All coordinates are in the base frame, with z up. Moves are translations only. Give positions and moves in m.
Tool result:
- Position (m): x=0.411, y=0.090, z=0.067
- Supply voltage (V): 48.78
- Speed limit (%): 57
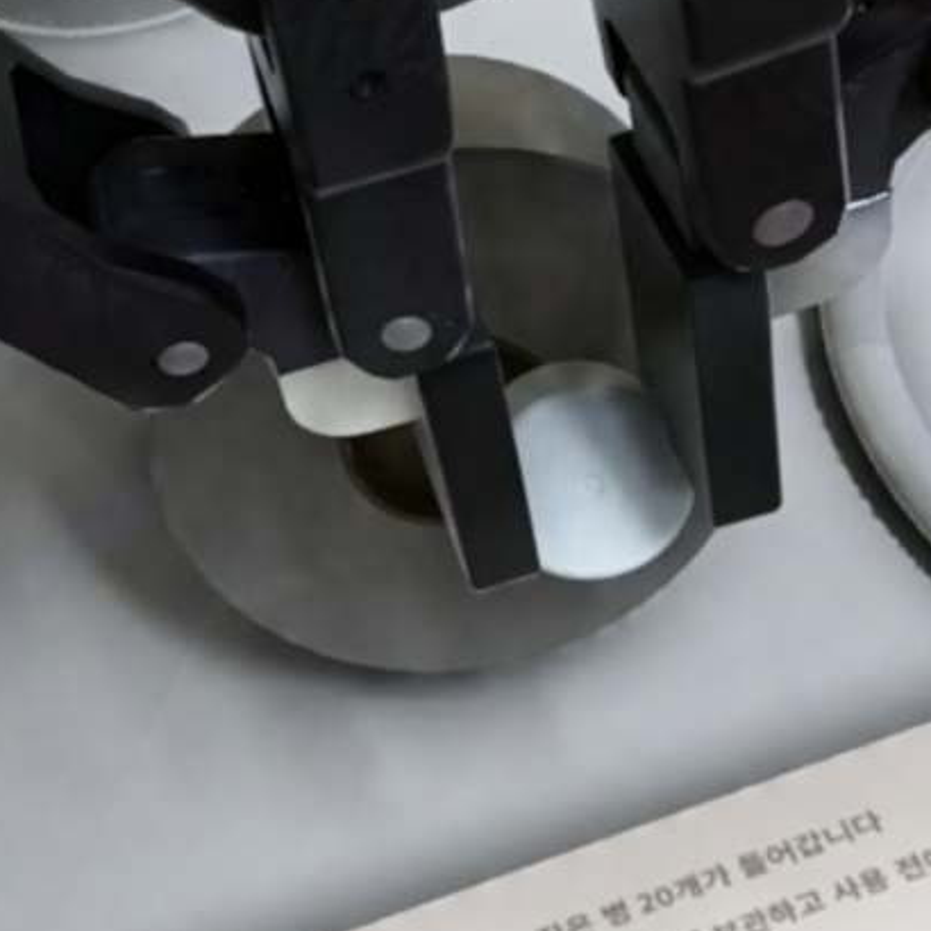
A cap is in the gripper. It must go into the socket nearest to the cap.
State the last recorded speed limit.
57%
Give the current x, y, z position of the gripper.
x=0.411, y=0.090, z=0.067
